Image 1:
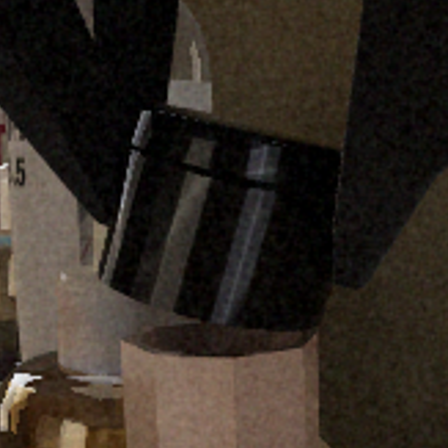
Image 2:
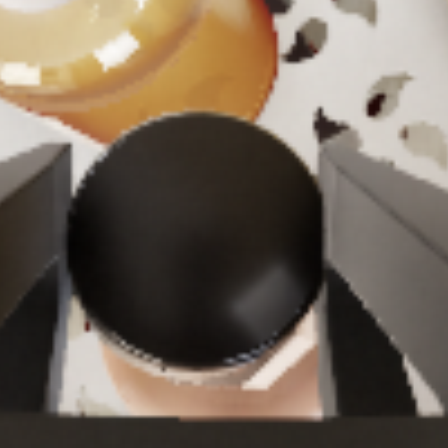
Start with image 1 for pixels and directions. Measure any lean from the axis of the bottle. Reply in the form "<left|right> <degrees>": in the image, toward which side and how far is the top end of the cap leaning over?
right 12
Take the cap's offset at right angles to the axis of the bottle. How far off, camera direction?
4.0 mm too far from the camera.
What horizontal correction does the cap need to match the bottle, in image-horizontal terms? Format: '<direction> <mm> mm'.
right 0.8 mm
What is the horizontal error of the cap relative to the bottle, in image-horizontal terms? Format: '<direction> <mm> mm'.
left 0.8 mm
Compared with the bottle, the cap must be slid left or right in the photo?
Right
